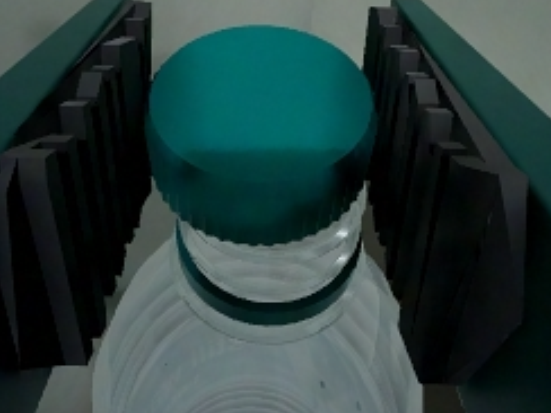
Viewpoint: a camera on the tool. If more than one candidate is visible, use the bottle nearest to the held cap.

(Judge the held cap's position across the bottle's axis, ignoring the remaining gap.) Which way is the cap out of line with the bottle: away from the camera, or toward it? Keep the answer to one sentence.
It is out of line away from the camera.
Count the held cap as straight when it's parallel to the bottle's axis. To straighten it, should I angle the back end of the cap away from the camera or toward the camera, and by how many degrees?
Away from the camera, 4 degrees
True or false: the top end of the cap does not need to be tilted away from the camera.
False
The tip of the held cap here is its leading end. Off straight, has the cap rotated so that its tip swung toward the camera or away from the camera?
Away from the camera
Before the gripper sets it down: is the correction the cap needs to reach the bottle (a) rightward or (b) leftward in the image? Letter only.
a
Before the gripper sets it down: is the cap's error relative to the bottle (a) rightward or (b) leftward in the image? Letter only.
b
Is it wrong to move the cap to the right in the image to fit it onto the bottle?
No
